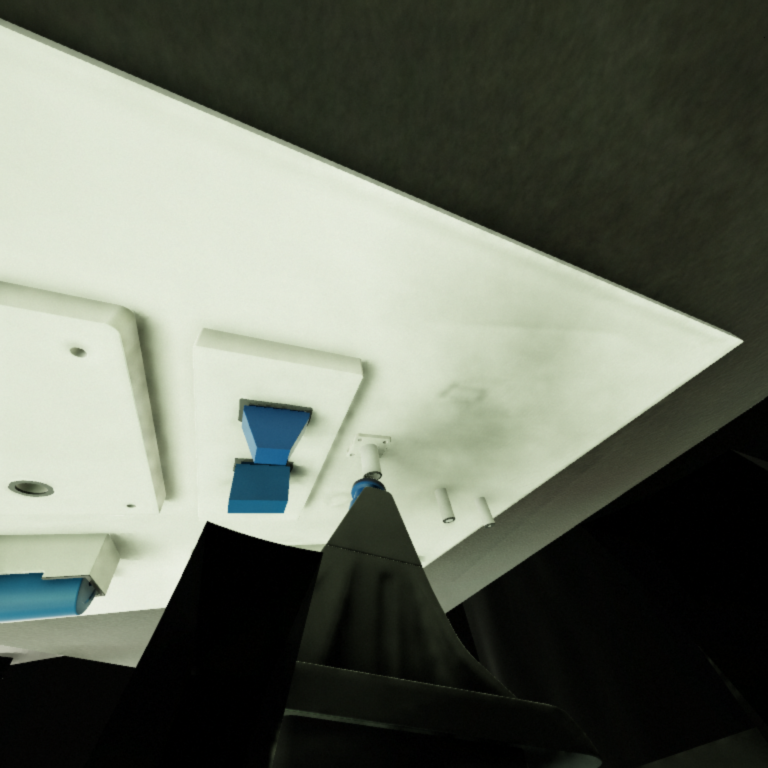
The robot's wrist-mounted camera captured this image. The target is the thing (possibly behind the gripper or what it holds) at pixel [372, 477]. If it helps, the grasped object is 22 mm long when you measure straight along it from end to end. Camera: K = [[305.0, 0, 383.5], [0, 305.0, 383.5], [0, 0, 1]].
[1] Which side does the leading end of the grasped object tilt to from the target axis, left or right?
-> right
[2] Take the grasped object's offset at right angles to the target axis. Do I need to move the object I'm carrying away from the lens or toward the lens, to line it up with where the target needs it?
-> I need to move it away from the lens.
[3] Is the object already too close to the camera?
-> Yes
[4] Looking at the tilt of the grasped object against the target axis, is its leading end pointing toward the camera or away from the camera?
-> away
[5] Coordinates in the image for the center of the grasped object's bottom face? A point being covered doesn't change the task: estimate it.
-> x=369, y=489
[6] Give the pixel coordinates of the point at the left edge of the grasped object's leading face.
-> x=352, y=489
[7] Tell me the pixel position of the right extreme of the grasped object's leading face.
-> x=386, y=489
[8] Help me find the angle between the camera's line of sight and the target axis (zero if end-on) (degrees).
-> 63 degrees
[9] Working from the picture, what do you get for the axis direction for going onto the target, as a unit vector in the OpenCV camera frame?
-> [-0.16, -0.71, 0.69]
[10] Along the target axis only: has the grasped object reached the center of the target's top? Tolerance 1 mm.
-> no
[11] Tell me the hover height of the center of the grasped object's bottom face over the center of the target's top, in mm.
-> 6.7 mm
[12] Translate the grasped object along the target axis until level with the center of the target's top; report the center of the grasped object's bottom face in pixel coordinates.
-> x=367, y=475
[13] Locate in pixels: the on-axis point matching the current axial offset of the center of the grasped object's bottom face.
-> x=374, y=491
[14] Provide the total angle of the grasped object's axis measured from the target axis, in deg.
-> 22 degrees
